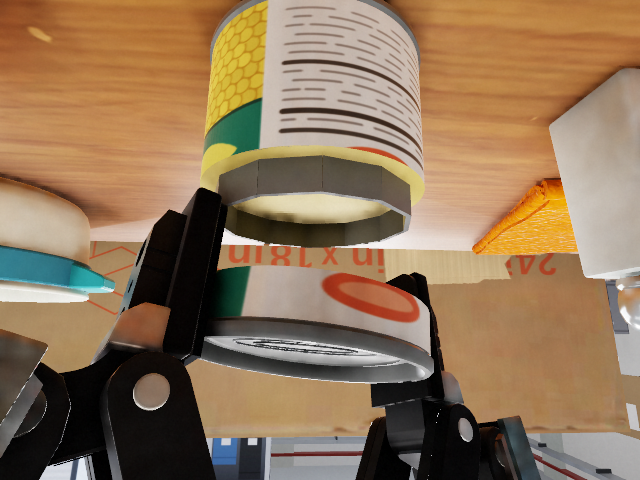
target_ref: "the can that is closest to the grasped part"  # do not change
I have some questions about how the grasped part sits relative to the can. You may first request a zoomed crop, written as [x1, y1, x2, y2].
[150, 60, 510, 420]
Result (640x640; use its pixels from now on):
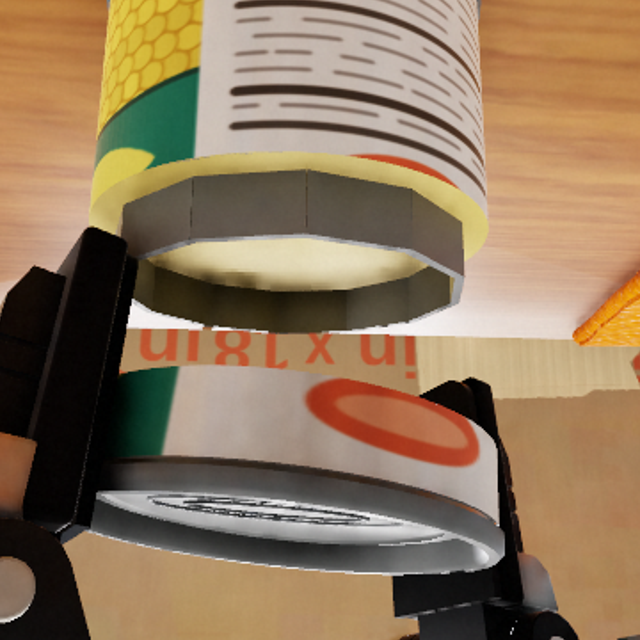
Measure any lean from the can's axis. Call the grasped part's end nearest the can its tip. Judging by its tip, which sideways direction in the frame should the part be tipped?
Left
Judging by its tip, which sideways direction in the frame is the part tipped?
Right
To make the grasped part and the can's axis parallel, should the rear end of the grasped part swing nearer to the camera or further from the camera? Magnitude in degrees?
further, 12.3 degrees
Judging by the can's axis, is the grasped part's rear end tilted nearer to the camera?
yes
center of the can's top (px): [288, 296]
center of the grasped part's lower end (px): [282, 445]
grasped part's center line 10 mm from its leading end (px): [274, 512]
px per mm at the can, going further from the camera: 1.7
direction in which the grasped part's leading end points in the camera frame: [0.10, -0.89, 0.44]
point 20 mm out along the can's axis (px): [285, 422]
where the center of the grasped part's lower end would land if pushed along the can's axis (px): [285, 297]
